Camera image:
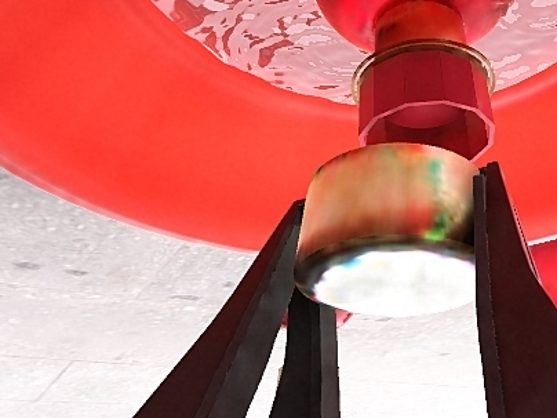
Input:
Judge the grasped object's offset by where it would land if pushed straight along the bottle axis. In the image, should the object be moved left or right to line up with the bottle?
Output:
Right

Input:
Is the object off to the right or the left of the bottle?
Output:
It's off to the left.

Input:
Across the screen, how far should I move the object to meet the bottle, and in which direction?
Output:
8.8 mm to the right

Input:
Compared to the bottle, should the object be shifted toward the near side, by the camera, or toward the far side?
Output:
Toward the far side, 7.1 mm.

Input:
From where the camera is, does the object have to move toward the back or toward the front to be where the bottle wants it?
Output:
back

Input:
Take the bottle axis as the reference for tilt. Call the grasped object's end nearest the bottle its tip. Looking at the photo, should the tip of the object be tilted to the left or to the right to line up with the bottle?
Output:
To the left.

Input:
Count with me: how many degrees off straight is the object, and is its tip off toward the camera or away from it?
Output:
2.9 degrees, away from the camera.
